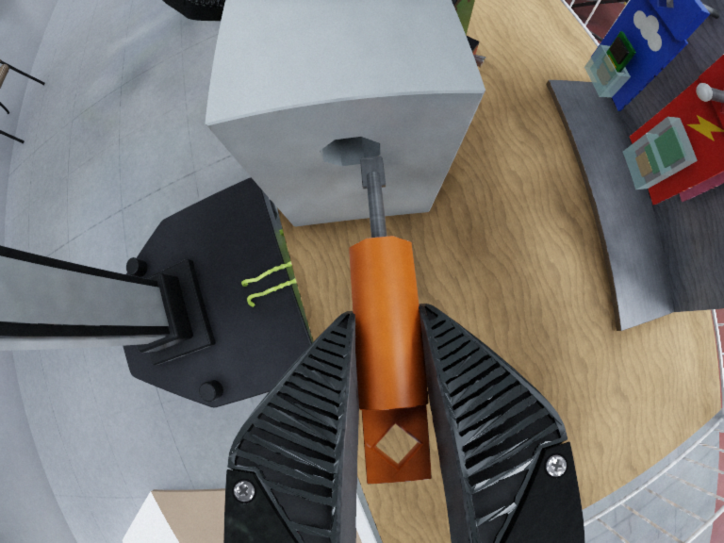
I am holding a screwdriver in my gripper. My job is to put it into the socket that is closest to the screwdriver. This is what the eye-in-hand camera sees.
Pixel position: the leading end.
(371, 157)
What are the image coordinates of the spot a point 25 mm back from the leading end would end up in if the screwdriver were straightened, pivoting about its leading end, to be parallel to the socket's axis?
(379, 222)
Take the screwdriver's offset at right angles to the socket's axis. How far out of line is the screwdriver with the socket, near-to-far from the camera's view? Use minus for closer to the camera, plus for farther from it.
+2.3 mm
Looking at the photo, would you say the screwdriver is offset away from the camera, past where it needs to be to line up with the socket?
Yes
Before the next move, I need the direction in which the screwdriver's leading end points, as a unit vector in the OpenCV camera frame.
[-0.07, -0.94, 0.32]
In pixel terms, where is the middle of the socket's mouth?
(350, 152)
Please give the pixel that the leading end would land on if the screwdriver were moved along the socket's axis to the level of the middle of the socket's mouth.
(370, 153)
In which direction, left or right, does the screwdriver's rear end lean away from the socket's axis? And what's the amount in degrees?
1° left
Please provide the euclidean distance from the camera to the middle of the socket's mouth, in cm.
12.5 cm
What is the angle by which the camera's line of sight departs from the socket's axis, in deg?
62
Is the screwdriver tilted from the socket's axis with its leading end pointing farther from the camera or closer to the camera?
farther
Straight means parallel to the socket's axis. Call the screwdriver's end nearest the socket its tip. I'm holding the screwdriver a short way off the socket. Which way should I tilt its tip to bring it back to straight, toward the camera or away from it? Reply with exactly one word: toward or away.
toward
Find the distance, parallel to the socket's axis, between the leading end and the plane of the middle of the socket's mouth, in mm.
1.7 mm
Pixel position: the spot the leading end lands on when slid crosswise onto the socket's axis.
(351, 156)
